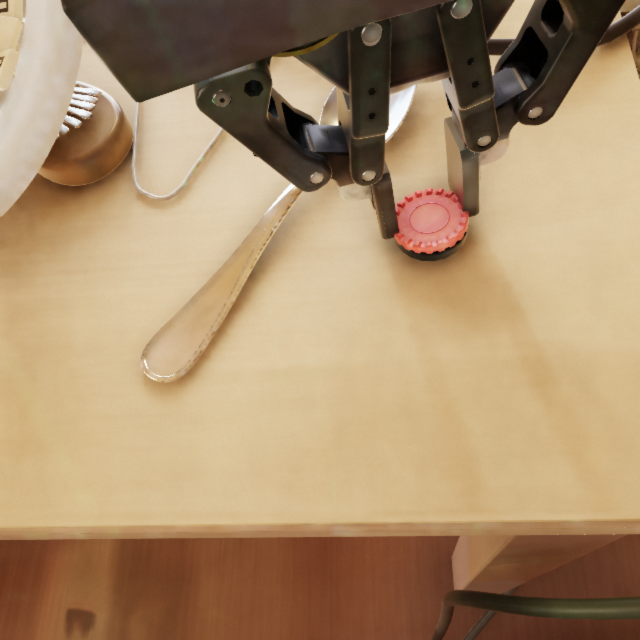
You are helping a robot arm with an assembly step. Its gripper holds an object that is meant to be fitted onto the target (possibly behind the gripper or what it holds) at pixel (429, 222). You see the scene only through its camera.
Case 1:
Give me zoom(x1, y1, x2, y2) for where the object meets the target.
zoom(320, 130, 490, 300)
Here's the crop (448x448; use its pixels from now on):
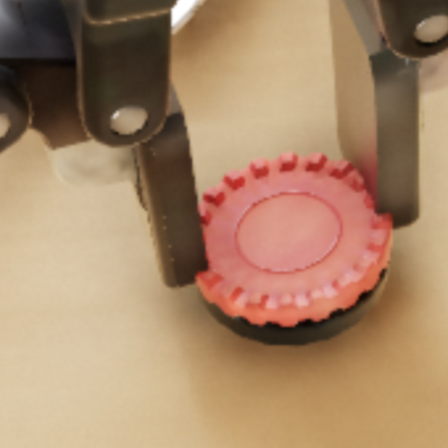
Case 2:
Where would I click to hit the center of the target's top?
(289, 244)
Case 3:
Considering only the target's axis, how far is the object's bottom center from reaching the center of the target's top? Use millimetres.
3 mm
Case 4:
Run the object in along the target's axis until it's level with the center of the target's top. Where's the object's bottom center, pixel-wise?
(289, 260)
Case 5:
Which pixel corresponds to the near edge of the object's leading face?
(286, 328)
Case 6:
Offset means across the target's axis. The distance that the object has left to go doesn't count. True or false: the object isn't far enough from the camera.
True
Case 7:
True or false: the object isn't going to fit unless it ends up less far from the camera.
False
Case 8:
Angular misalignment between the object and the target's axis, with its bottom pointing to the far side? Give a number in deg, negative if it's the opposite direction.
-7
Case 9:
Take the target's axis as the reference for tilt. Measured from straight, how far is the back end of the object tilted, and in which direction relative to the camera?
7°, away from the camera
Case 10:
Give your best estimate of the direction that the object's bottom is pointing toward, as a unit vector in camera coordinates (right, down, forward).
[0.24, 0.53, 0.81]
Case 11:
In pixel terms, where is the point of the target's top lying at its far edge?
(291, 163)
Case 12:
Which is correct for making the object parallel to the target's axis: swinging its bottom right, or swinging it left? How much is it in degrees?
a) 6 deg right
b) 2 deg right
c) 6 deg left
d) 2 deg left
c
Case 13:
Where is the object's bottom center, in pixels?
(289, 248)
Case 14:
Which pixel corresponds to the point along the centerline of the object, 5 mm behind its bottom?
(286, 227)
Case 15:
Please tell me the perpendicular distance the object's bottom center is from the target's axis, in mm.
3
